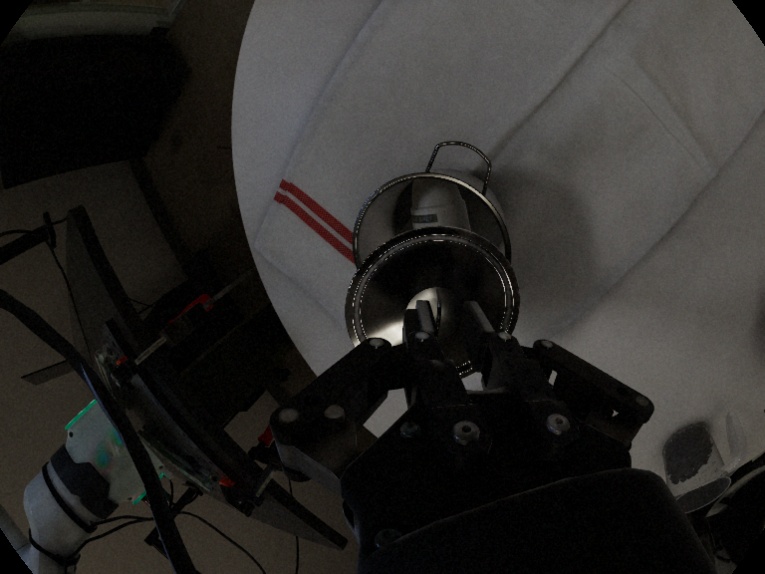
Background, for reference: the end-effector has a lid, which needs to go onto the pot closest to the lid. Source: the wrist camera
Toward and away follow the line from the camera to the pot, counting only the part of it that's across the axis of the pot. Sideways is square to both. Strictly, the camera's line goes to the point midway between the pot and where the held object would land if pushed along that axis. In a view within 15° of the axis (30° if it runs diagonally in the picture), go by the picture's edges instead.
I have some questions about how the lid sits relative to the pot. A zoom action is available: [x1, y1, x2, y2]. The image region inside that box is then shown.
[230, 100, 590, 460]
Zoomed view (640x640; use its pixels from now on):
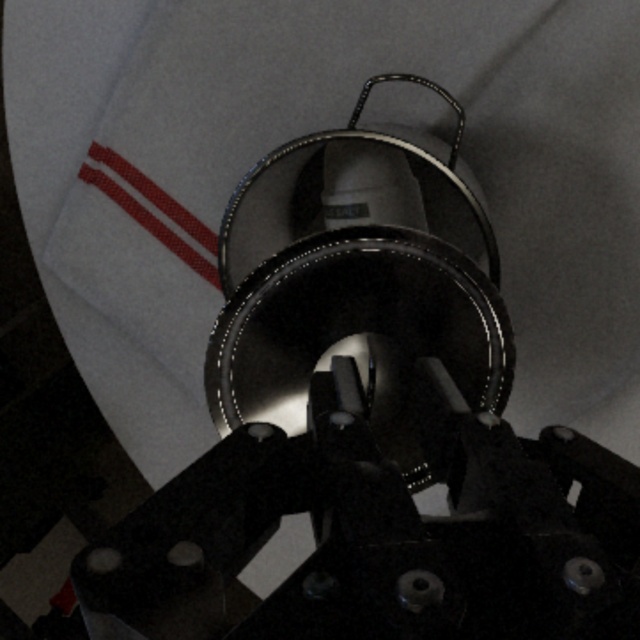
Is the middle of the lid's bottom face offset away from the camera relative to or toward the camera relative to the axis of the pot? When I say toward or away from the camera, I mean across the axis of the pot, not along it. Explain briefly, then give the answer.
Leading end at (364, 378), pot at (350, 278)
Gap along the axis ≈ 16.5 mm
Pushed straight on, it lands at (374, 354)
Its miss has a component of 56.3 px away from the camera
Scale that way ≈ 2.66 px/mm
Offset = 56.3 / 2.66 = 21.2 mm
Answer: Away
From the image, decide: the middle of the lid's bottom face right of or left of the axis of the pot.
Right
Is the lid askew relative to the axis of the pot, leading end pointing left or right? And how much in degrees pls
Left, 17°
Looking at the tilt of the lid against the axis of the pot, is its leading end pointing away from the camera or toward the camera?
Away
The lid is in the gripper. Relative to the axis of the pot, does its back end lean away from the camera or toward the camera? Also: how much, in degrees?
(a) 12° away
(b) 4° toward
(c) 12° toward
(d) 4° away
c
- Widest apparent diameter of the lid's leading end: 271 px
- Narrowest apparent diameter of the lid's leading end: 239 px
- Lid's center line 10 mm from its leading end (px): (368, 394)
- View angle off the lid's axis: 29°
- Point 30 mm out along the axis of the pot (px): (325, 316)
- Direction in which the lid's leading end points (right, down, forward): [0.02, -0.38, 0.92]
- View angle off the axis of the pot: 25°
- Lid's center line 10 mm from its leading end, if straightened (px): (356, 395)
